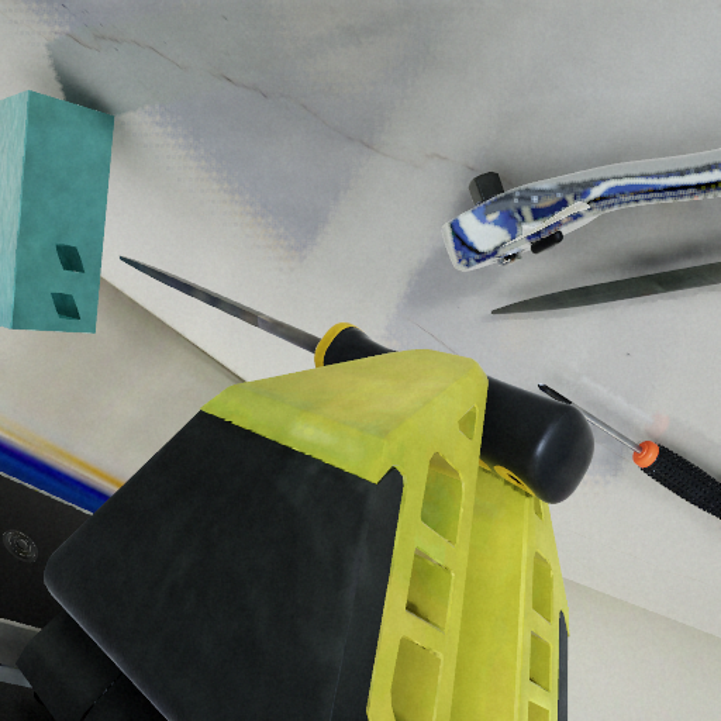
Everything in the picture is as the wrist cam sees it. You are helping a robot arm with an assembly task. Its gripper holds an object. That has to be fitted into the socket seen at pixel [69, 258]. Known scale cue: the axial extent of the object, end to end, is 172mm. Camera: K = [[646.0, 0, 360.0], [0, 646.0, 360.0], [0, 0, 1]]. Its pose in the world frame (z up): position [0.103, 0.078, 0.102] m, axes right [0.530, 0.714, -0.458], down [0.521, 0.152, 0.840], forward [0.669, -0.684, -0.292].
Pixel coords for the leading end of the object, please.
(121, 257)

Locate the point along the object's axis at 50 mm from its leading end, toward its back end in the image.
(193, 290)

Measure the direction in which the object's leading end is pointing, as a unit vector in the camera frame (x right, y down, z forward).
[-0.67, -0.30, 0.68]

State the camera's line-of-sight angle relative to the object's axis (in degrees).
25 deg

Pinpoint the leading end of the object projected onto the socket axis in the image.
(100, 261)

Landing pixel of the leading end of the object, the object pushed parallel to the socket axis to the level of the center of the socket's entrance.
(89, 254)

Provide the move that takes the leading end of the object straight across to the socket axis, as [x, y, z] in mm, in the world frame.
[-4.9, 0.0, 5.5]

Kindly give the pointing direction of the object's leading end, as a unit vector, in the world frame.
[-0.05, -0.99, -0.14]

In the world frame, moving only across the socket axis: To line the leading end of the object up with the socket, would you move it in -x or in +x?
-x

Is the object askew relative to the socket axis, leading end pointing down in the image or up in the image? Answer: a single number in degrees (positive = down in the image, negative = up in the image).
-9

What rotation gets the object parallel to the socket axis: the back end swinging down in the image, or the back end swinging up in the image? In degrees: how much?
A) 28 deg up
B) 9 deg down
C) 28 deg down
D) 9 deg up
D

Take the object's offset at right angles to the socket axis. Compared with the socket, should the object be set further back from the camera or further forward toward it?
Further forward

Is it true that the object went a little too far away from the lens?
Yes

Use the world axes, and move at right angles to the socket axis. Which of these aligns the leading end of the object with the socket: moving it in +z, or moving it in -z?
+z
